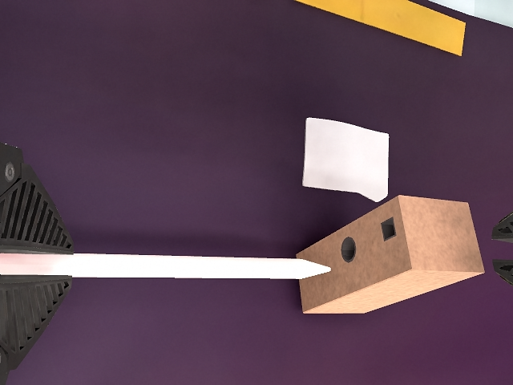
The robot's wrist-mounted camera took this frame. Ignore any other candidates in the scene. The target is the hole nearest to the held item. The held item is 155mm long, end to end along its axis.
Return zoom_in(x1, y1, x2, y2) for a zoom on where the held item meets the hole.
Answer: zoom_in(260, 210, 380, 330)
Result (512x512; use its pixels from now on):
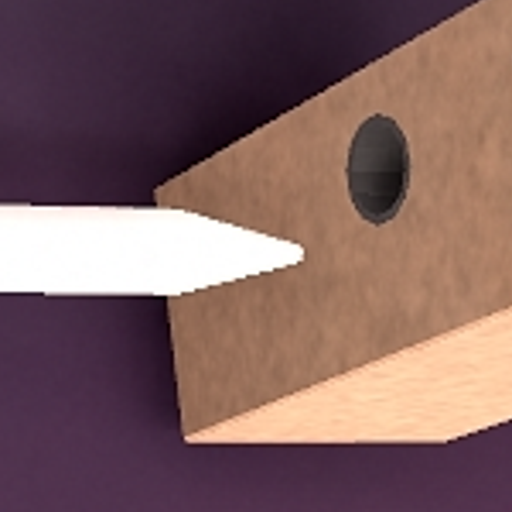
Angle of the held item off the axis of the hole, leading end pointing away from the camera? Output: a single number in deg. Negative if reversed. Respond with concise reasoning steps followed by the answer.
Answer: If it were straight, the held item would be seen about 57° from end-on
It's seen about 57° from end-on
Its tail end leans 57 - 57 = 0°
Final answer: 0
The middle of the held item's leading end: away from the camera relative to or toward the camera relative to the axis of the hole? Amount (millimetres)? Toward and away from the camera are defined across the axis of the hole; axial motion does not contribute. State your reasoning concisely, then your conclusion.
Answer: Leading end at (301, 253), hole at (377, 169)
Gap along the axis ≈ 10.0 mm
Pushed straight in, it lands at (378, 256)
Its miss has a component of 3.4 px toward the camera
Scale that way ≈ 5.38 px/mm
Offset = 3.4 / 5.38 = 0.6 mm
Final answer: Toward, 0.6 mm
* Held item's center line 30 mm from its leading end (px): (49, 249)
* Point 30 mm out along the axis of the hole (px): (138, 155)
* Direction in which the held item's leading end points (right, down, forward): [0.90, 0.07, 0.42]
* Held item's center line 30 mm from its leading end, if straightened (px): (51, 244)
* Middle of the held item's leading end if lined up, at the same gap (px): (300, 165)
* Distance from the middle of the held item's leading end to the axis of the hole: 9.3 mm
